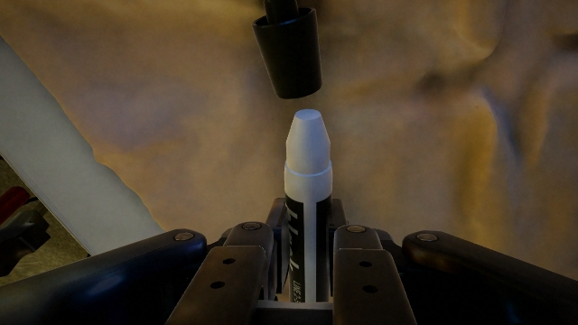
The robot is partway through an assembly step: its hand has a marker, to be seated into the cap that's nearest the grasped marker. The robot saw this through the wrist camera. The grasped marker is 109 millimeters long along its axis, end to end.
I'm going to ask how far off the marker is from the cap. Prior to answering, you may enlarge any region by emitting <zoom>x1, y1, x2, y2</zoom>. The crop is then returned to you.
<zoom>210, 60, 410, 260</zoom>
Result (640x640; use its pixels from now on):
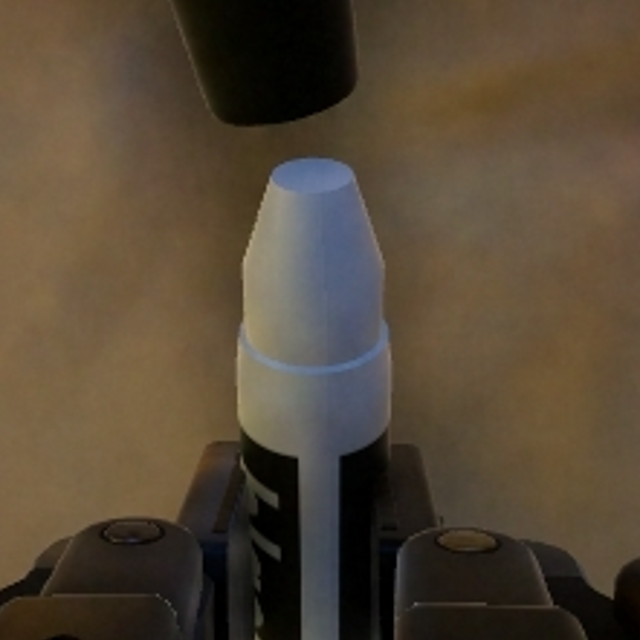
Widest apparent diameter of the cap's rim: 143 px
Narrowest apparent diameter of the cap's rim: 52 px

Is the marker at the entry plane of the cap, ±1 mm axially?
No
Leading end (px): (312, 174)
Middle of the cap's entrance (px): (283, 93)

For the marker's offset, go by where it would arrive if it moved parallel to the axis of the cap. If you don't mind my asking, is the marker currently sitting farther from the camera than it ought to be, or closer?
closer
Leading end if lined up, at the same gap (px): (293, 136)

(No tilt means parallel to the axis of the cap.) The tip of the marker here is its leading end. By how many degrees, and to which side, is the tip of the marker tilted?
11° to the right
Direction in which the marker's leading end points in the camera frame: [-0.04, -0.84, -0.54]
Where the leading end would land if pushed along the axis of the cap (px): (302, 128)
